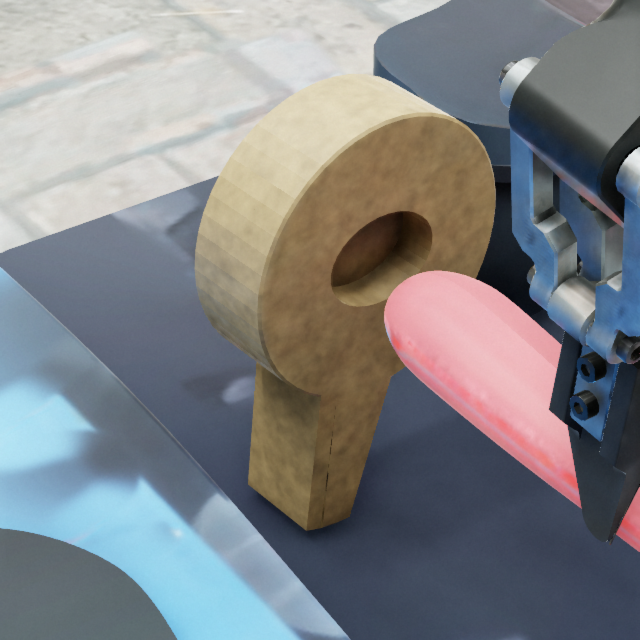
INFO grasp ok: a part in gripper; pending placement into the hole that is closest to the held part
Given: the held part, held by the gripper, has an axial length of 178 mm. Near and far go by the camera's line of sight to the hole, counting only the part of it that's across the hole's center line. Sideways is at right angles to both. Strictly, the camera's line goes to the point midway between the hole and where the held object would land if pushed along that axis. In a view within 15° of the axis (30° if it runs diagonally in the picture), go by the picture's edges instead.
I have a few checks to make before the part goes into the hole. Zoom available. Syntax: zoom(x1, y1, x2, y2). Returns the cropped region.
zoom(290, 160, 600, 470)
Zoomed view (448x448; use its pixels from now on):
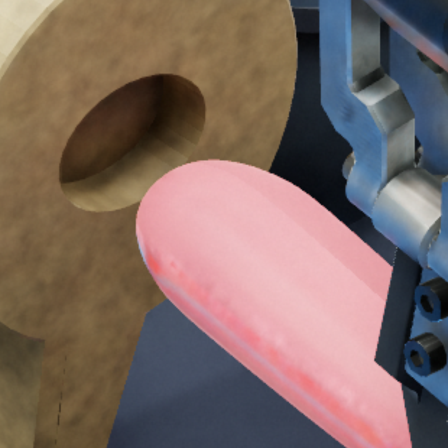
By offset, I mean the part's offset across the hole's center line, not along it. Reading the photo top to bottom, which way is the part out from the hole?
Toward the bottom
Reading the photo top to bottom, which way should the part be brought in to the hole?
Toward the top
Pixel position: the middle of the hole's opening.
(133, 143)
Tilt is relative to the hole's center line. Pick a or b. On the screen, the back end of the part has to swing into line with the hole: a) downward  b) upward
b
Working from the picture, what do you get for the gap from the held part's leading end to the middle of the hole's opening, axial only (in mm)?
10.5 mm
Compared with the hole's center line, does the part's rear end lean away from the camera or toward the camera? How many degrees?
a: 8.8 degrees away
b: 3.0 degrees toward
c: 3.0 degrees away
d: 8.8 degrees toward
c
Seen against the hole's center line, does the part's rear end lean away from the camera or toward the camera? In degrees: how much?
away, 3.0 degrees
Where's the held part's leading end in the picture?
(175, 195)
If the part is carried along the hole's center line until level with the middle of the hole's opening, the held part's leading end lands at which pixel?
(132, 167)
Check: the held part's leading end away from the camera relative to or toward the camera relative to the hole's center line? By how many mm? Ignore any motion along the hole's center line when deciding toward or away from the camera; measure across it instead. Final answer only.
away, 3.3 mm
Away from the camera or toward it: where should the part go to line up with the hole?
Toward it
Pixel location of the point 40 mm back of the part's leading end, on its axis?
(343, 326)
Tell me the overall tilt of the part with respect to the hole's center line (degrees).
4.8 degrees
